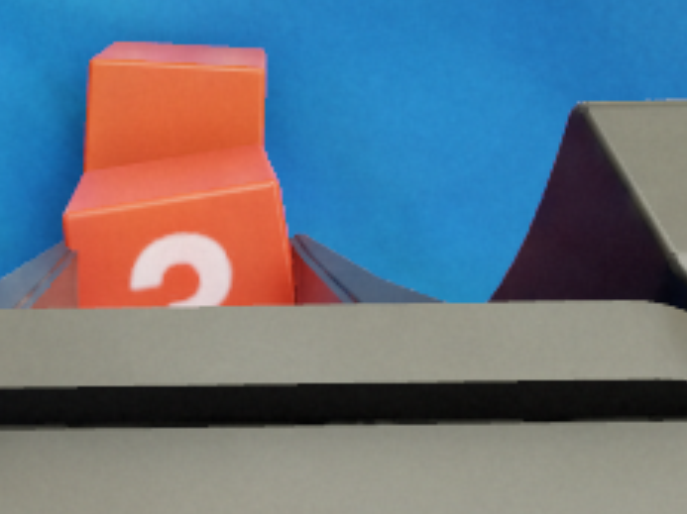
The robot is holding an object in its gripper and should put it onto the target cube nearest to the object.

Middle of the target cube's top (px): (172, 156)
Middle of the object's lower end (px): (186, 253)
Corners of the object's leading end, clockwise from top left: (81, 171), (262, 141), (295, 338), (107, 370)
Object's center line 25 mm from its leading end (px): (187, 304)
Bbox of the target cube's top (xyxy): [77, 57, 266, 260]
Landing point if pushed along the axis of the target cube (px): (187, 249)
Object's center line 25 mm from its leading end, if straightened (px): (172, 309)
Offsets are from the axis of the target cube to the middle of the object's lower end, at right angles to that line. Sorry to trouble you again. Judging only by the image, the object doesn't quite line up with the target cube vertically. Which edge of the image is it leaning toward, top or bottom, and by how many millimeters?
Bottom, 14 mm
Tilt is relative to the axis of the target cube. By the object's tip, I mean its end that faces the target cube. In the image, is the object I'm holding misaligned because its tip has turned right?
No
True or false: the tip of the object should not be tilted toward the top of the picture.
False
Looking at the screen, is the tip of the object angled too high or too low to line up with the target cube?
Too low
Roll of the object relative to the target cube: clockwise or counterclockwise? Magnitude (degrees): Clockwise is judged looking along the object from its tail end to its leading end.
Counterclockwise, 11.4 degrees
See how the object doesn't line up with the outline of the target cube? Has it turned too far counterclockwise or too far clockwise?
counterclockwise
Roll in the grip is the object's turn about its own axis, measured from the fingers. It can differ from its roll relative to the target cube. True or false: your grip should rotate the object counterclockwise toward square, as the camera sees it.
False
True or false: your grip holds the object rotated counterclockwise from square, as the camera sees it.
True
